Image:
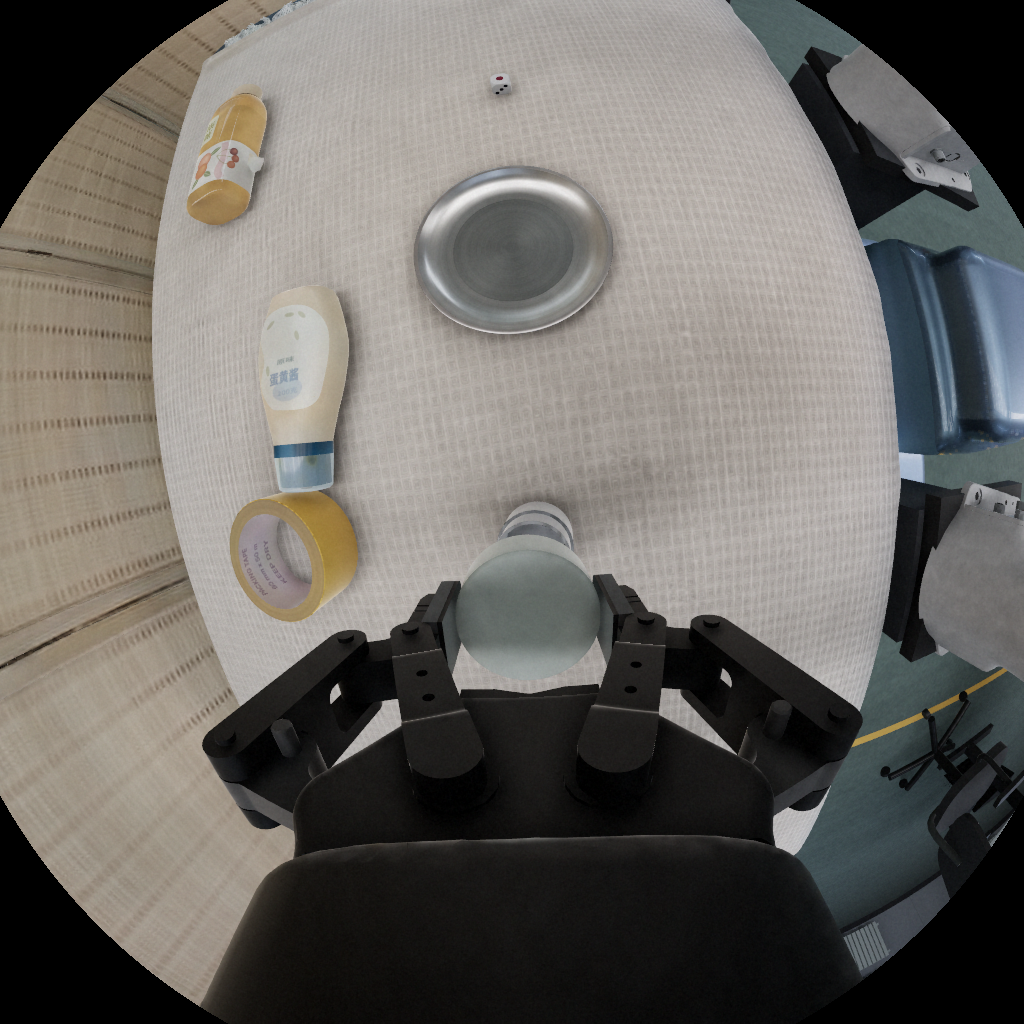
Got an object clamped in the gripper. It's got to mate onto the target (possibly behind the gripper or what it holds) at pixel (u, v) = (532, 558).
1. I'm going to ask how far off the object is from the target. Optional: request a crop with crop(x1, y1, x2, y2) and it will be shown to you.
crop(410, 460, 640, 690)
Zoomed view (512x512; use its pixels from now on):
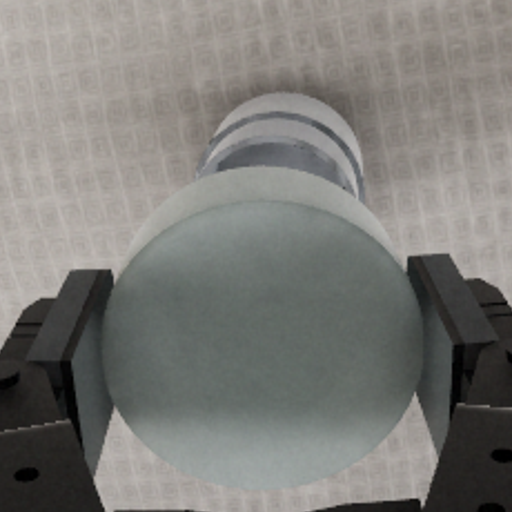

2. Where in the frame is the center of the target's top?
[272, 219]

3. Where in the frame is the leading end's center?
[261, 304]

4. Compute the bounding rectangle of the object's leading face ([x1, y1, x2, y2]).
[119, 166, 403, 426]

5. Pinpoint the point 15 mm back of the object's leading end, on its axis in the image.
[262, 339]

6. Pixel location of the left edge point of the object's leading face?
[120, 277]

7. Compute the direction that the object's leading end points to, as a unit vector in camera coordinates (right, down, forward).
[0.03, -0.19, 0.98]

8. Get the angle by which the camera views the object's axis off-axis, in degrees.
23°

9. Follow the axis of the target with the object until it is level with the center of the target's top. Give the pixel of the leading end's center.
[285, 188]

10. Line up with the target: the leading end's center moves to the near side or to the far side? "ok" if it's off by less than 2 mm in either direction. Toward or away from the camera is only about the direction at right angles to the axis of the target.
far side

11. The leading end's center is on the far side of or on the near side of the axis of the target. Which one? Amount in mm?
near side, 8.9 mm

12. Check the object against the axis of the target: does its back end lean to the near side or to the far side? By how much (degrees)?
near side, 2°

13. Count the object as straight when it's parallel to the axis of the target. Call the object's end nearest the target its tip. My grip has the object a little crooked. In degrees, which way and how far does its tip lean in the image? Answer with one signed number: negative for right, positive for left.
5°

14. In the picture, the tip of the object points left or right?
left
